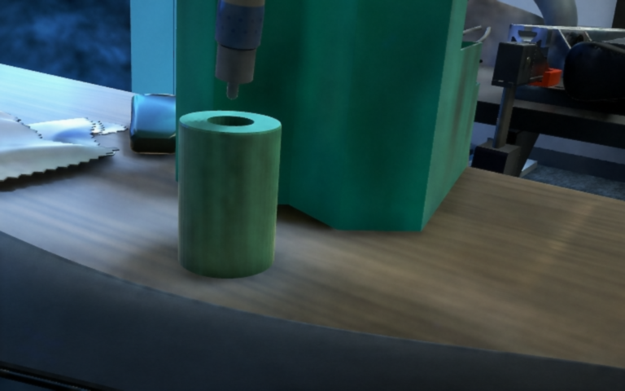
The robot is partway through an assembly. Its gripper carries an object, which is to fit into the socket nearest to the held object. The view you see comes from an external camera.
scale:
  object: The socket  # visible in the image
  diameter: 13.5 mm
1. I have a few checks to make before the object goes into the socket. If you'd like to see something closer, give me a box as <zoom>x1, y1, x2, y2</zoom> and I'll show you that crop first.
<zoom>160, 0, 370, 210</zoom>
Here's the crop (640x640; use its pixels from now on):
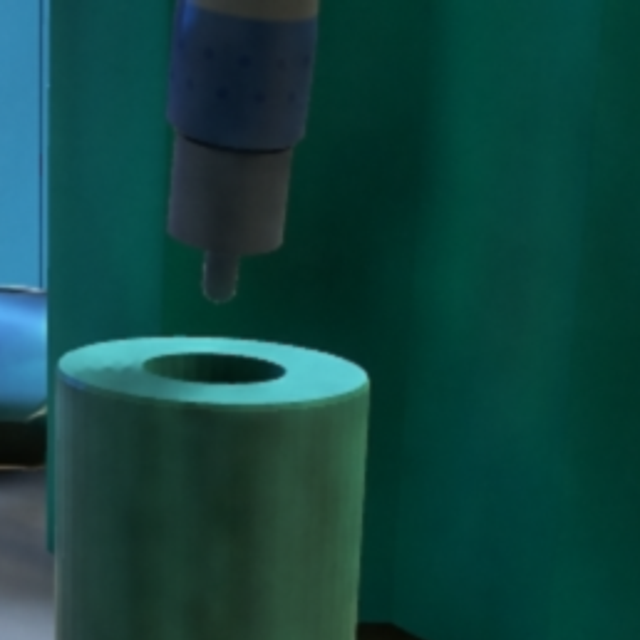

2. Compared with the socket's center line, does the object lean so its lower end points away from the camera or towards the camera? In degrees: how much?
10° away

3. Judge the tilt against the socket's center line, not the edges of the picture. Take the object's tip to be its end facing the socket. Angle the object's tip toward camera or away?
toward
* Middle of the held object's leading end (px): (217, 302)
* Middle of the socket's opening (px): (214, 368)
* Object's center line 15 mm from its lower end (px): (234, 141)
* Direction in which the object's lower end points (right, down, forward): [-0.16, 0.87, 0.47]
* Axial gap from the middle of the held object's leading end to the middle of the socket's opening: 7 mm
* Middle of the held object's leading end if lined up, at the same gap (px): (216, 298)
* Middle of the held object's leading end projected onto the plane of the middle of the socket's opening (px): (215, 371)
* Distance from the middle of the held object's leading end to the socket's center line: 2 mm
